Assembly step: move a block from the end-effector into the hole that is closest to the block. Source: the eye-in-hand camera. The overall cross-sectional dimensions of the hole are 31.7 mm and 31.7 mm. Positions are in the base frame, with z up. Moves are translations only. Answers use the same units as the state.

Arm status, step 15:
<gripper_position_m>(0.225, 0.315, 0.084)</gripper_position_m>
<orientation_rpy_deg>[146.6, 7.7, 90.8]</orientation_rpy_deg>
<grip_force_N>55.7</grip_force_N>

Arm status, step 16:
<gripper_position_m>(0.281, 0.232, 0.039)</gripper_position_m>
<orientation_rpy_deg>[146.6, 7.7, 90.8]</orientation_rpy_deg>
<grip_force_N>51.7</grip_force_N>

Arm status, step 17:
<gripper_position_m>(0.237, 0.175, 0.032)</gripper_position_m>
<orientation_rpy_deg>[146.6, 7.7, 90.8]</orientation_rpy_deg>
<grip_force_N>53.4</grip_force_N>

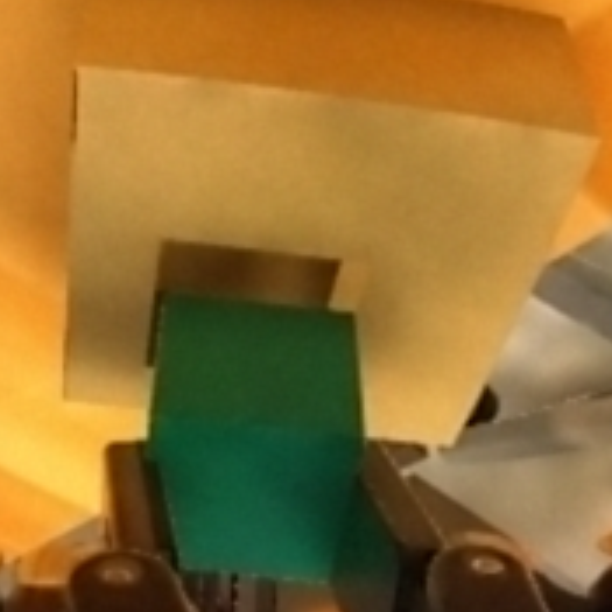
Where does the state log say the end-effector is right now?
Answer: (0.237, 0.175, 0.032)
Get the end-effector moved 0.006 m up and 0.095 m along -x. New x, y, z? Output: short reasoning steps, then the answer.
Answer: Now at (0.237, 0.175, 0.032)
Move by (-0.095, 0.000, 0.006)
x: 0.237 - 0.095 = 0.142
y: 0.175 + 0.000 = 0.175
z: 0.032 + 0.006 = 0.038
Answer: (0.142, 0.175, 0.038)
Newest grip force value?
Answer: 53.4 N
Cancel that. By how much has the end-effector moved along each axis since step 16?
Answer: (-0.044, -0.057, -0.007)
